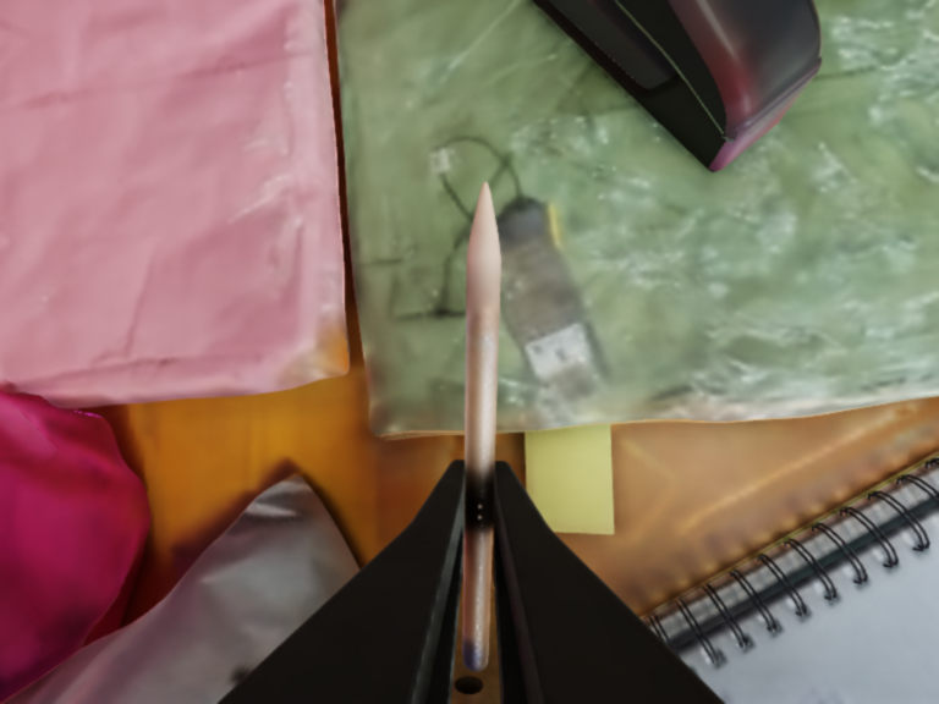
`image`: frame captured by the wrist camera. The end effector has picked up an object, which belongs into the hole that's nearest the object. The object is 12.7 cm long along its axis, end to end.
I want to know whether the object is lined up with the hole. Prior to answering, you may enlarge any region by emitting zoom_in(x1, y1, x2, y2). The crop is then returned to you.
zoom_in(370, 524, 550, 704)
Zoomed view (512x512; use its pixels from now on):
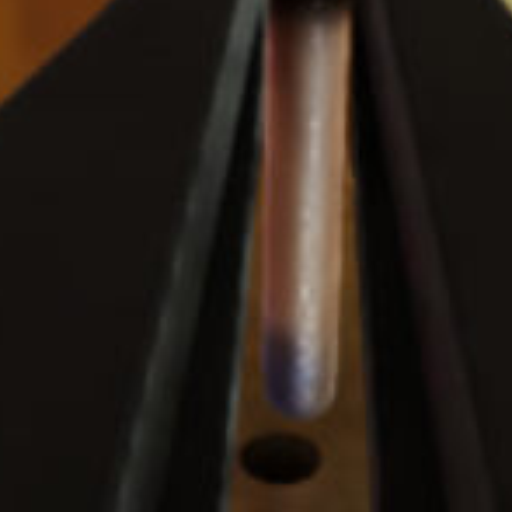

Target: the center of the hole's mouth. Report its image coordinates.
(280, 457)

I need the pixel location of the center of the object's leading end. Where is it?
(298, 395)

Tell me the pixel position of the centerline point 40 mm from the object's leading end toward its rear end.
(305, 58)

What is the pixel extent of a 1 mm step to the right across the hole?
10.5

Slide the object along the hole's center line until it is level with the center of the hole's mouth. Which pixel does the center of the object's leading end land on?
(298, 435)

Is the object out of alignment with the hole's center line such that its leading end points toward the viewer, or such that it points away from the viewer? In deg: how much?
Away, 23°

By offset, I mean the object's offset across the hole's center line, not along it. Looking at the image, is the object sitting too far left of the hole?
No

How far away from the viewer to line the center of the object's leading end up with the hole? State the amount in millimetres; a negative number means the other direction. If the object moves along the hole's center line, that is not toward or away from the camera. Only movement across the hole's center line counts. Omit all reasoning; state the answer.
-3.5

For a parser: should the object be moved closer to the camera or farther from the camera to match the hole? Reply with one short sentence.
It should be moved closer to the camera.
